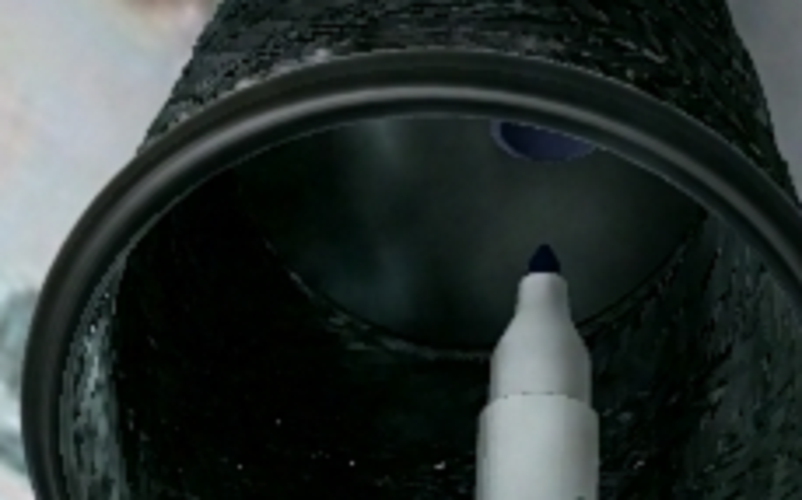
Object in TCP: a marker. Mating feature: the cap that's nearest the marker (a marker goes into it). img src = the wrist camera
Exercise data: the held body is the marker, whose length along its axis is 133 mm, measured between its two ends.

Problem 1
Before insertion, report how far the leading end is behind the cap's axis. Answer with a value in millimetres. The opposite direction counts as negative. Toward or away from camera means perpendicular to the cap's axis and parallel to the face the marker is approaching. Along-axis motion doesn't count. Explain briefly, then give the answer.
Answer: Leading end at [544, 247], cap at [549, 128]
Gap along the axis ≈ 16.4 mm
Pushed straight in, it lands at [548, 140]
Its miss has a component of 12.7 px away from the viewer
Scale that way ≈ 4.59 px/mm
Offset = 12.7 / 4.59 = 2.8 mm
Answer: 2.8
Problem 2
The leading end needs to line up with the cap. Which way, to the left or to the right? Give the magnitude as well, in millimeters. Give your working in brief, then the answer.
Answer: Leading end at [544, 247], cap at [549, 128]
Gap along the axis ≈ 16.4 mm
Pushed straight in, it lands at [548, 140]
Its miss has a component of 0.9 px to the left
Scale that way ≈ 7.34 px/mm
Offset = 0.9 / 7.34 = 0.1 mm
Answer: right, 0.1 mm
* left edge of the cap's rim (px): [499, 128]
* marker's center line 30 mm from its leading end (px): [537, 448]
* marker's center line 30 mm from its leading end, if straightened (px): [537, 454]
